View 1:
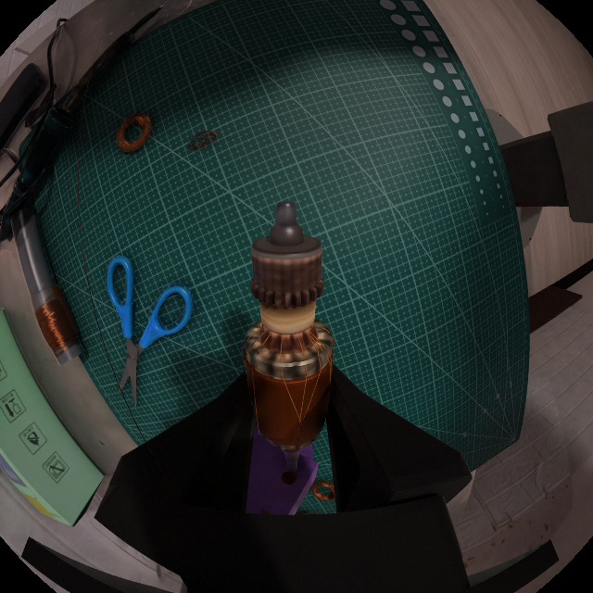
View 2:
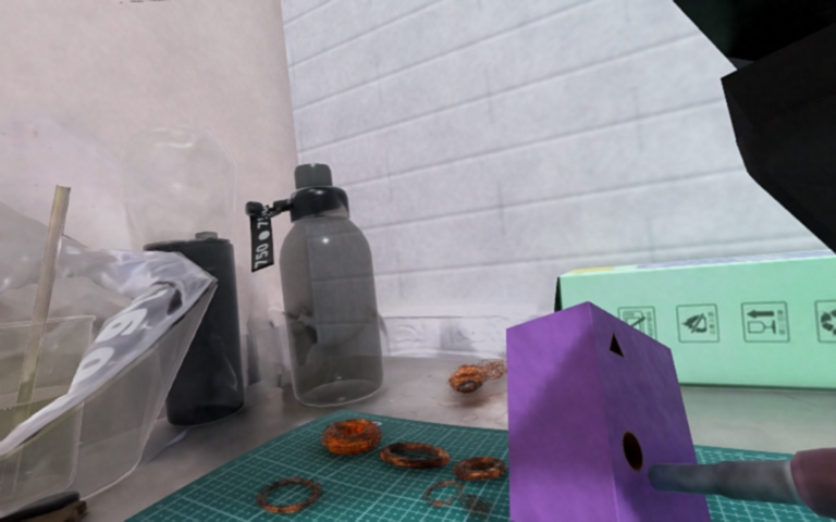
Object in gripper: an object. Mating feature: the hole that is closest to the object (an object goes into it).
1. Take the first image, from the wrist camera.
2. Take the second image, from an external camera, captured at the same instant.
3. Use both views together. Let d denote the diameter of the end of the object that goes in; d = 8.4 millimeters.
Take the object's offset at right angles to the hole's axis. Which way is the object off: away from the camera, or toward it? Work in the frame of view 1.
away
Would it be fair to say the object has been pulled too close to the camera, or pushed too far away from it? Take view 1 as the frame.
pushed
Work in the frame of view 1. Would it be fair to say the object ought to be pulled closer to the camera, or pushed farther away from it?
pulled
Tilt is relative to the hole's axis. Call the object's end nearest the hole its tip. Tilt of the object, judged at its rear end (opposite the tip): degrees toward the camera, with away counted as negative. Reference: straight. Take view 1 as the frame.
-3°
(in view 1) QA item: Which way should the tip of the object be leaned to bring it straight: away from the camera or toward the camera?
The tip should be leaned 3° away from the camera.
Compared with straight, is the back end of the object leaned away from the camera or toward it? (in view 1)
Away from the camera
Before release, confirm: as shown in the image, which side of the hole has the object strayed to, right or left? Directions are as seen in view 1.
Right
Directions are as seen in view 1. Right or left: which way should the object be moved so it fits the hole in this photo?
left
